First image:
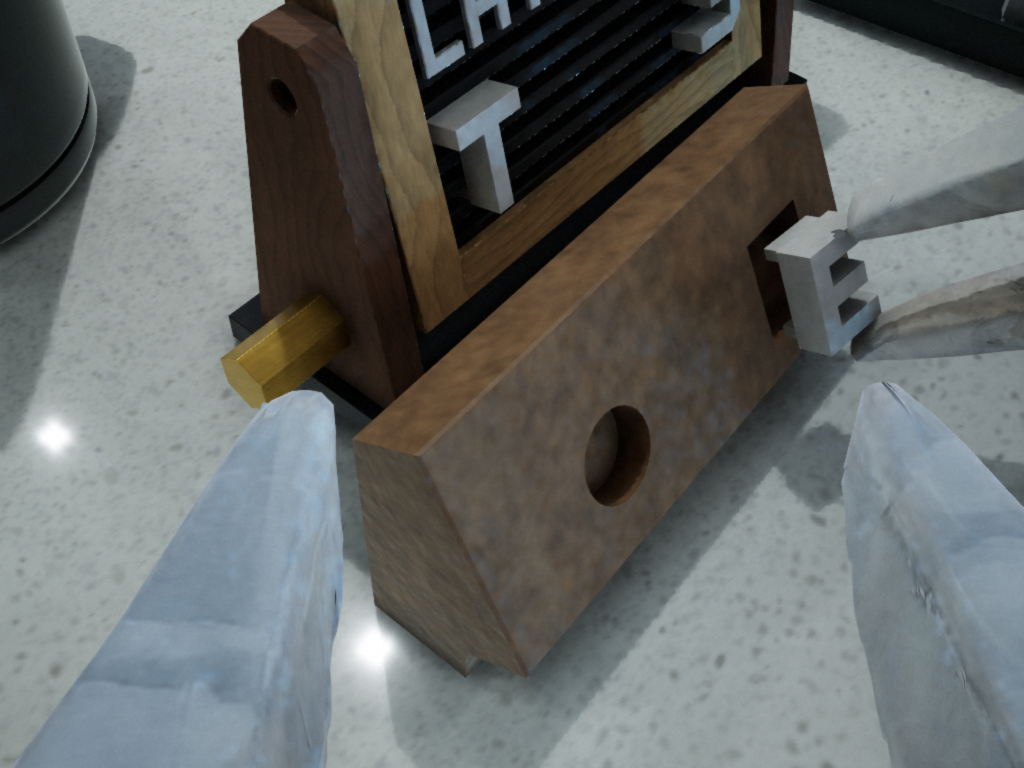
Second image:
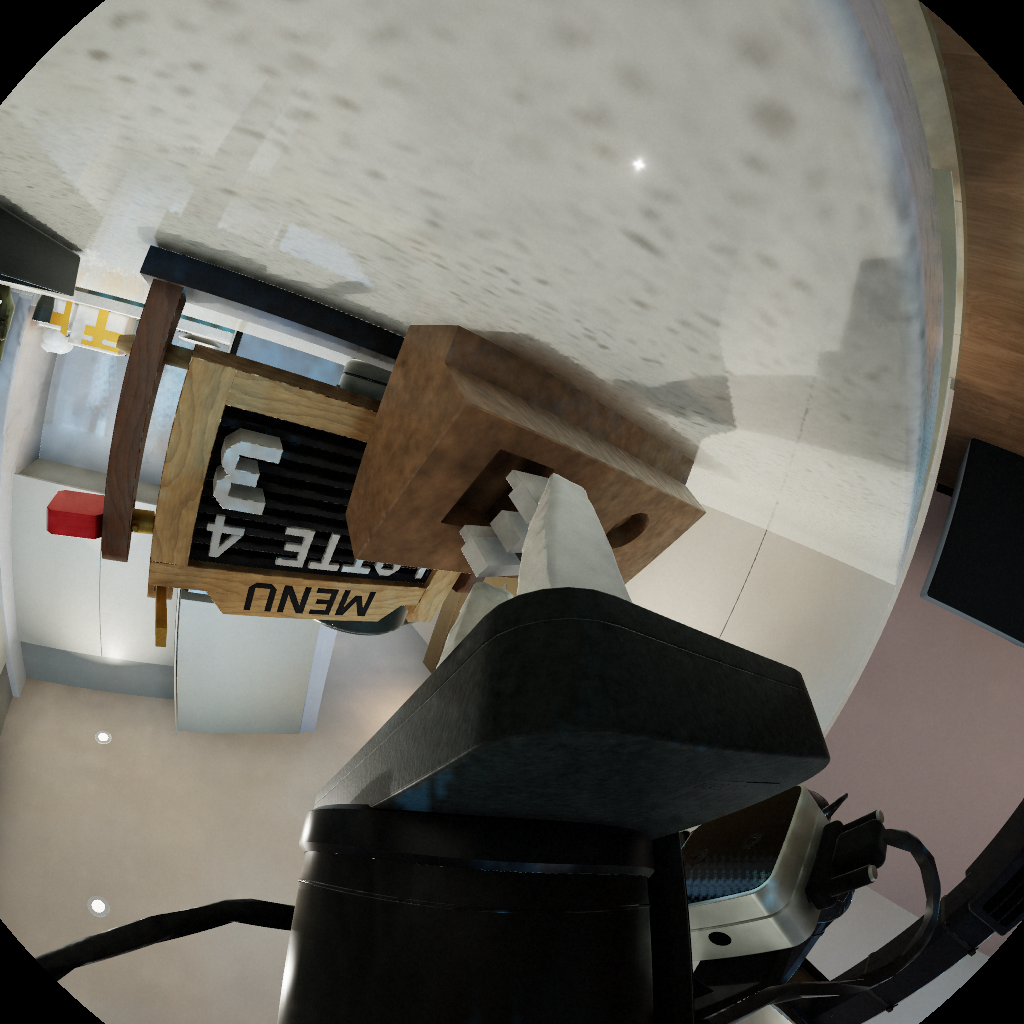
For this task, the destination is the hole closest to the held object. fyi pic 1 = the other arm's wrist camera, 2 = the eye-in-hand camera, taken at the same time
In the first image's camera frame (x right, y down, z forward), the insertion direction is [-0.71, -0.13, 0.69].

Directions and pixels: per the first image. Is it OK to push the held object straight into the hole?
No. Swing the held object's tail end 6° toward the top of the picture and 7° to the far side, pivoting on its leading end. Then push it straight in.

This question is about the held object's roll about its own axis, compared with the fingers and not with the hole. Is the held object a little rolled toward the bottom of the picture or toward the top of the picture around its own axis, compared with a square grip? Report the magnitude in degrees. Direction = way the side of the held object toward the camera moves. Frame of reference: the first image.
9° up
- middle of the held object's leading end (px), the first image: x=795, y=276
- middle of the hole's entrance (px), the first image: x=784, y=273
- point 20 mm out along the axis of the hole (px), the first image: x=851, y=279
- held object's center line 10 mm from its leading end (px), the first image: x=825, y=282
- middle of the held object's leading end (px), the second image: x=503, y=504
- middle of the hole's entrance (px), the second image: x=497, y=495
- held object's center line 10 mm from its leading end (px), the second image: x=519, y=528
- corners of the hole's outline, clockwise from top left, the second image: x=500, y=448, x=555, y=469, x=495, y=533, x=440, y=522
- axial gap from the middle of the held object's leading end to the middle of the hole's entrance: 3.6 mm
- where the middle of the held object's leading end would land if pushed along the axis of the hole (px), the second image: x=499, y=496
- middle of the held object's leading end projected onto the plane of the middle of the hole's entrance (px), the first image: x=783, y=275

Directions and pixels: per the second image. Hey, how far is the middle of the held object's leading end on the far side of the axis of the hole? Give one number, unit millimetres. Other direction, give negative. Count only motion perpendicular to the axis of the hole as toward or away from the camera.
+0.5
